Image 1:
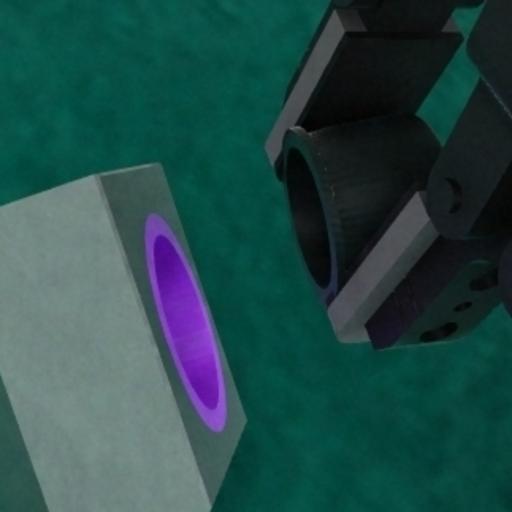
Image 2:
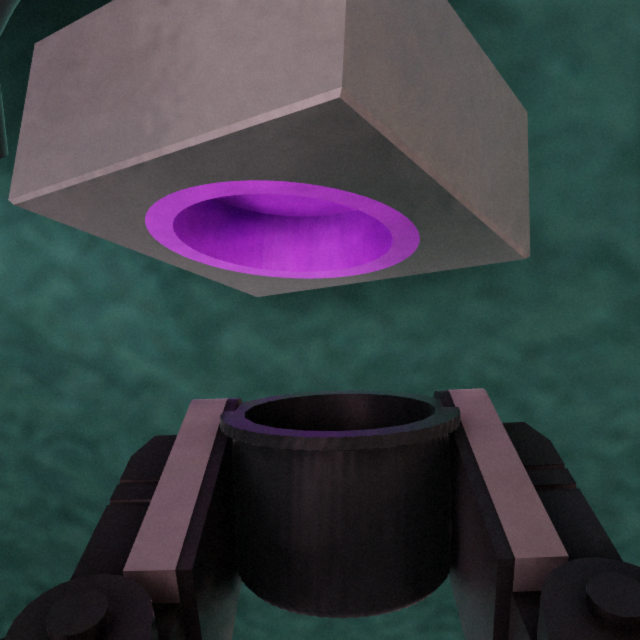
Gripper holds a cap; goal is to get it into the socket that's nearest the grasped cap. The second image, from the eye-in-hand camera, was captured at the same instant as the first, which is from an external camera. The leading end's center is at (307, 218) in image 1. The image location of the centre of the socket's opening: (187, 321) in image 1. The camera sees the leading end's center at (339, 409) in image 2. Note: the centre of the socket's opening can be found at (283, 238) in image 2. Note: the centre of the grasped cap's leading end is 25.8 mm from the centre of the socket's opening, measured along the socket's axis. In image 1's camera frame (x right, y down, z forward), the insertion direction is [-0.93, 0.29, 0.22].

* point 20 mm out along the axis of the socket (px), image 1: (295, 288)
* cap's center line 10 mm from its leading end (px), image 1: (363, 205)
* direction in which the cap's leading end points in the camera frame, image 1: [-0.97, 0.23, -0.07]
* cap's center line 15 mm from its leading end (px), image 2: (342, 520)
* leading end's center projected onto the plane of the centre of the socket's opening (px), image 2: (347, 228)
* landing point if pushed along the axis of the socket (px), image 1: (168, 262)
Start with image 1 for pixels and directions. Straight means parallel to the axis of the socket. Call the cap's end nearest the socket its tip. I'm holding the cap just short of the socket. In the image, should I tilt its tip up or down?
Down
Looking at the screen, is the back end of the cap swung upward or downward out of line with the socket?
downward
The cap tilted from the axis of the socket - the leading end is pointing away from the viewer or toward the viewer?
toward
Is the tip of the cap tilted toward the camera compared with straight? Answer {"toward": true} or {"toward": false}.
{"toward": true}
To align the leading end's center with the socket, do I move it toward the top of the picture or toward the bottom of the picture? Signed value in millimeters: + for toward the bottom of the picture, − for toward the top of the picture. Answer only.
11.0
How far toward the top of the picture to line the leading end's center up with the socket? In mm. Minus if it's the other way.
-11.0
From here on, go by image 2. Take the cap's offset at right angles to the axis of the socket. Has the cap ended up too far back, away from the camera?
No
